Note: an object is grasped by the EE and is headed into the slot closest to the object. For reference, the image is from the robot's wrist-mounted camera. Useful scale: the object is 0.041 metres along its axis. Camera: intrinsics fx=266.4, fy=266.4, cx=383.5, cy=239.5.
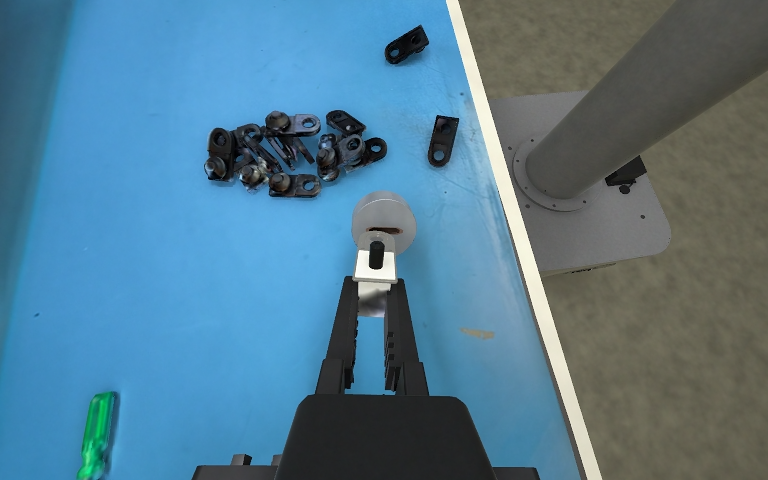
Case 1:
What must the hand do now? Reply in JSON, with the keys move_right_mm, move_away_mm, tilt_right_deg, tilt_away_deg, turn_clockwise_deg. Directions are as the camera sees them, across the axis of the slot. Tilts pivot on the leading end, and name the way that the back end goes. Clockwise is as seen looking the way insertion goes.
{"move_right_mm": 4.1, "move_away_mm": 11.5, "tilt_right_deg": 5, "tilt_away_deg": -1, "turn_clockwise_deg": 0}
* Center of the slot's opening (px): (384, 230)
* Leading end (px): (377, 231)
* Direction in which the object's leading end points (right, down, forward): [0.00, -0.49, 0.87]
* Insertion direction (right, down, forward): [-0.09, -0.46, 0.88]
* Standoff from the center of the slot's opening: 23.1 mm
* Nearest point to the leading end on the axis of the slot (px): (388, 249)
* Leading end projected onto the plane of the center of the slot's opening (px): (374, 214)
